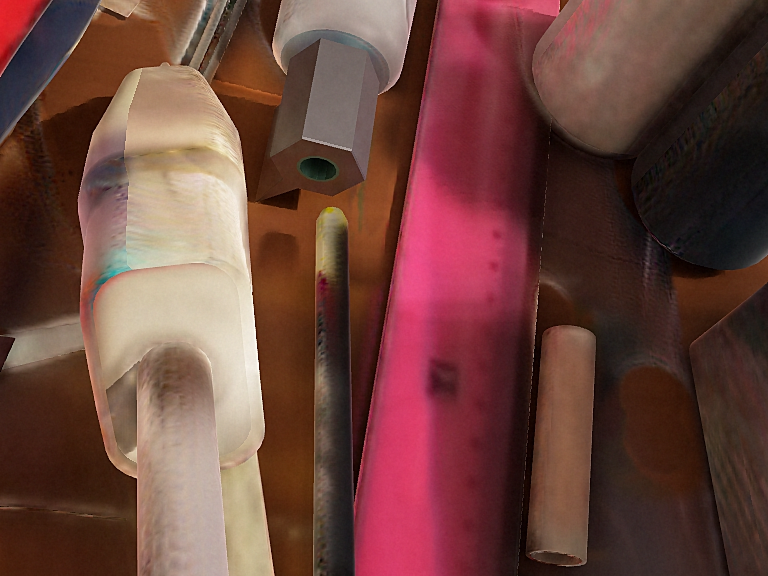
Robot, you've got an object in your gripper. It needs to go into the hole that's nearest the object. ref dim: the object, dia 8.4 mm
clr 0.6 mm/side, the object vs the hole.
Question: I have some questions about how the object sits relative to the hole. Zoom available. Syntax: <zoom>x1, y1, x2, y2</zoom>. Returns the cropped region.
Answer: <zoom>250, 110, 450, 310</zoom>
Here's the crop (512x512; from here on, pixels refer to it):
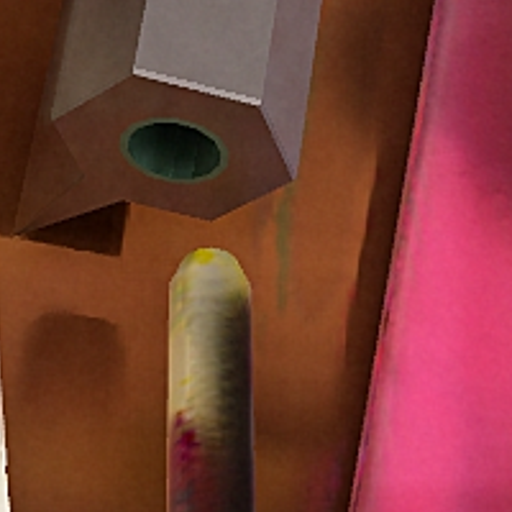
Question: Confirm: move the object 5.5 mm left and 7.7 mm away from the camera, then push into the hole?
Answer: No. That move goes the wrong way. Tilt the object's back end 7 degrees left and 10 degrees away from the camera, pivoting on its leading end. Move the object 5.5 mm left and 7.7 mm towards the camera. Then guide it straight in.
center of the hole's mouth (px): (174, 151)
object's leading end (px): (209, 267)
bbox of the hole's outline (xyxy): [127, 122, 220, 178]
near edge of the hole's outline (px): (178, 123)
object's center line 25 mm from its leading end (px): (210, 465)
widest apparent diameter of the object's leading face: 69 px
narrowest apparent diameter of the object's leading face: 46 px
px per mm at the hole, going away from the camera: 5.8
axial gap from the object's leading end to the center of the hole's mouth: 8.0 mm
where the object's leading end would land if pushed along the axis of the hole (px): (220, 203)
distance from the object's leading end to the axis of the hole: 9.4 mm
